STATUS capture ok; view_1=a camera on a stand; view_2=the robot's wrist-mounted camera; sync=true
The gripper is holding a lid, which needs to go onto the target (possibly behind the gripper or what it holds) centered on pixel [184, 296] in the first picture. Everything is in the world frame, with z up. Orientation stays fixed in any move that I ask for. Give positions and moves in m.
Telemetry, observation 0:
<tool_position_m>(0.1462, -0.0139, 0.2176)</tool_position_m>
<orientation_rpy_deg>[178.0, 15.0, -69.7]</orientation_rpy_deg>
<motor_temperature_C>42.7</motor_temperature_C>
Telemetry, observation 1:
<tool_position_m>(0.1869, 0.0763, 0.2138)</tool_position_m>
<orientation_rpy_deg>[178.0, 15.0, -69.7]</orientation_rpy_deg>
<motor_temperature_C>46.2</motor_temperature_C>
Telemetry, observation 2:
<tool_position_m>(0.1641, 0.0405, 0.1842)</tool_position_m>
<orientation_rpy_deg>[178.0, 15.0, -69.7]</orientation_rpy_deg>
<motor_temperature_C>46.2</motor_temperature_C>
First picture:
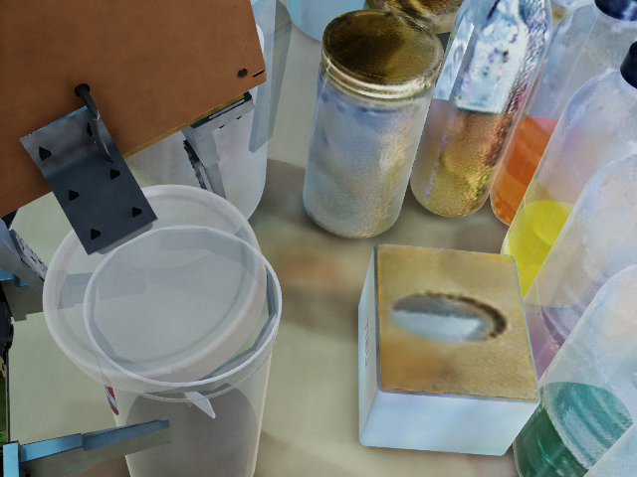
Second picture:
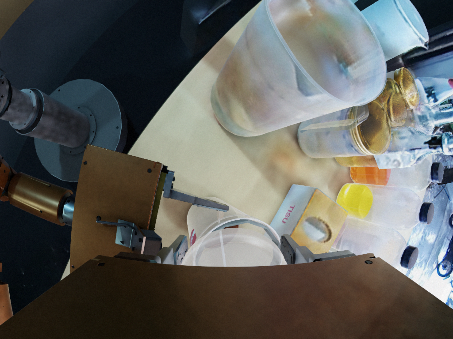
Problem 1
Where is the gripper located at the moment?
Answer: (0.1641, 0.0405, 0.1842)
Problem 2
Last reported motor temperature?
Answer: 46.2 C
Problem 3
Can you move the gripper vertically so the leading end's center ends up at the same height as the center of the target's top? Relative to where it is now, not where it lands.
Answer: (0.0000, 0.0000, -0.0176)
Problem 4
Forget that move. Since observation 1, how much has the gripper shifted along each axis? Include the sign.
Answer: (-0.0228, -0.0358, -0.0296)
